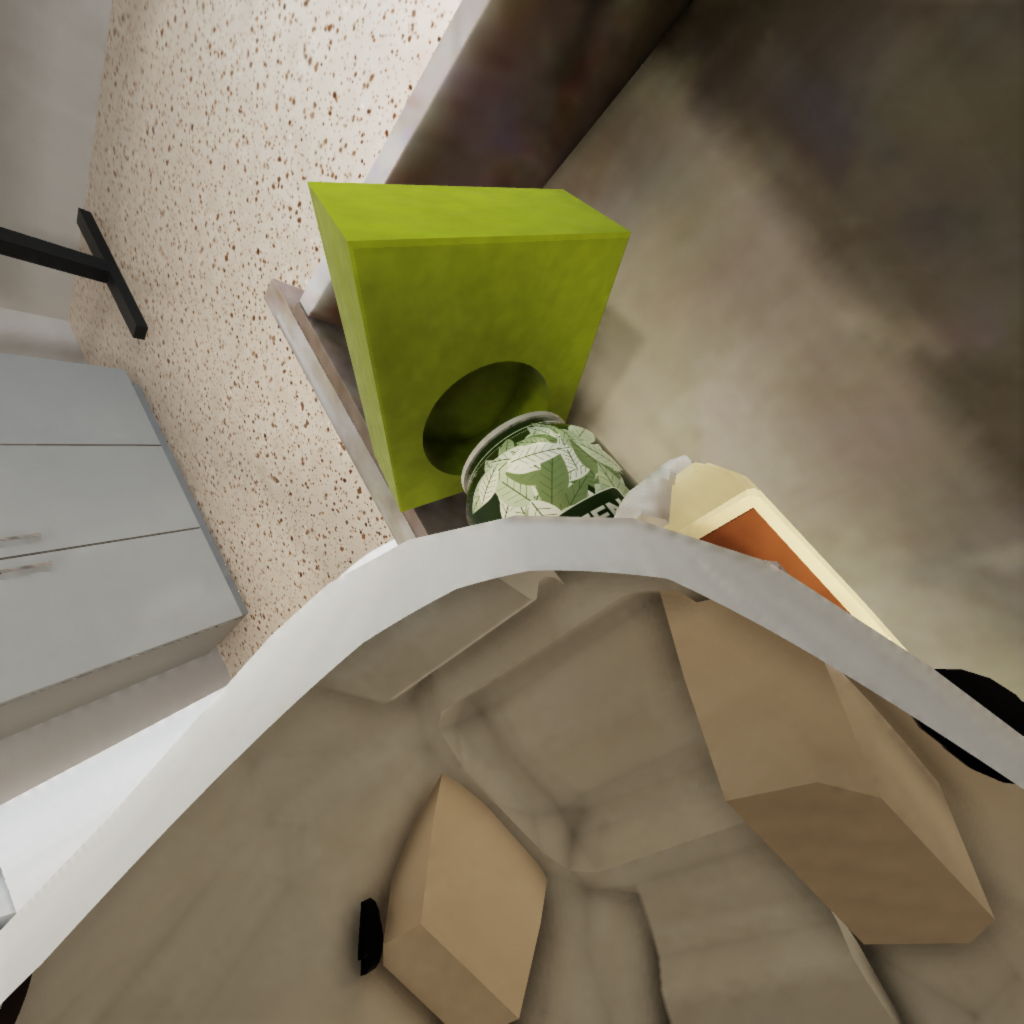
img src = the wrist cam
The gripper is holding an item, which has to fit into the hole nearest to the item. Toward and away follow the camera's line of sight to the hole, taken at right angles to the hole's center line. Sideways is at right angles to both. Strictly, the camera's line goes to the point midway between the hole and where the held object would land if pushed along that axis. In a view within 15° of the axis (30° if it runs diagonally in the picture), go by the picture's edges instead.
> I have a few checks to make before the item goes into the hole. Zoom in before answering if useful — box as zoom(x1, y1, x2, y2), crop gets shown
zoom(390, 290, 640, 540)
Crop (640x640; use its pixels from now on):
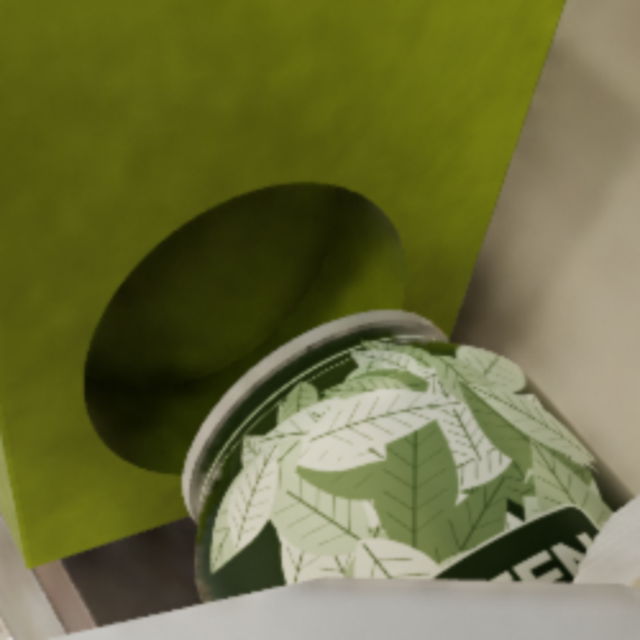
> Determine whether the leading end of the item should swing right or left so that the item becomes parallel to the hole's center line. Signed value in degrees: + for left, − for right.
0.0
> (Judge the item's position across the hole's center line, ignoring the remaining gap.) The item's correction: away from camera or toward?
Away from the camera.
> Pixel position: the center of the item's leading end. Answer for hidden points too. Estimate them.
[319, 432]
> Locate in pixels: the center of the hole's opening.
[254, 348]
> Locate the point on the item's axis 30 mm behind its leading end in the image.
[409, 559]
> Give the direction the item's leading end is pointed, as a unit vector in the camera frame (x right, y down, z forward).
[-0.49, -0.76, 0.42]
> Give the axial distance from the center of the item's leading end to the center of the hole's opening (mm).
28 mm
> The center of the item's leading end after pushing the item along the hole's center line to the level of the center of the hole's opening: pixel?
[249, 334]
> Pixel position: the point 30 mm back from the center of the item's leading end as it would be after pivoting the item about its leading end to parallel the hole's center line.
[408, 557]
